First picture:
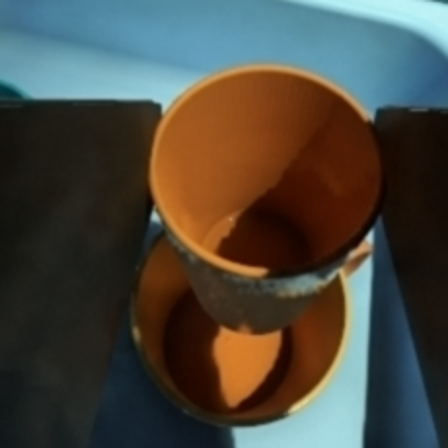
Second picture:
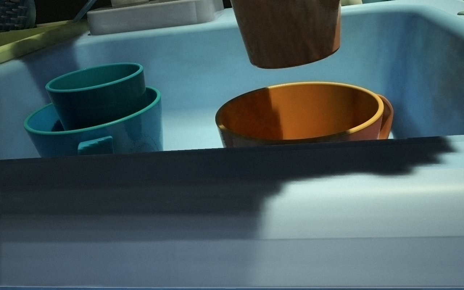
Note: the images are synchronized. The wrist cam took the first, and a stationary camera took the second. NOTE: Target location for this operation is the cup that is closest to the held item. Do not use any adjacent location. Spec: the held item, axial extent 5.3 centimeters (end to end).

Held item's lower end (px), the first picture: [255, 268]
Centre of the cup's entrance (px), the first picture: [243, 295]
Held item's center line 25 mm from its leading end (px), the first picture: [260, 224]
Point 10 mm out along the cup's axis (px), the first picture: [248, 282]
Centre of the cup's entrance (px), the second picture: [296, 106]
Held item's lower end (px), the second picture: [294, 55]
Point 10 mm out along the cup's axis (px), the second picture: [294, 79]
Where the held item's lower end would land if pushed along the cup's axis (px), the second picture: [297, 105]
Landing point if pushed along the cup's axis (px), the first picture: [246, 294]

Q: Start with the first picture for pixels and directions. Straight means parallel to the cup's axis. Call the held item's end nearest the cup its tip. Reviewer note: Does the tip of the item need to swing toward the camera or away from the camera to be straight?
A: The tip needs to swing 2° toward the camera.

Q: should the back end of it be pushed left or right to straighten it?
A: right

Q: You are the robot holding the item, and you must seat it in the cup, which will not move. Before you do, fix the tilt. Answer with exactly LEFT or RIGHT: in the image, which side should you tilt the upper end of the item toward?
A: RIGHT
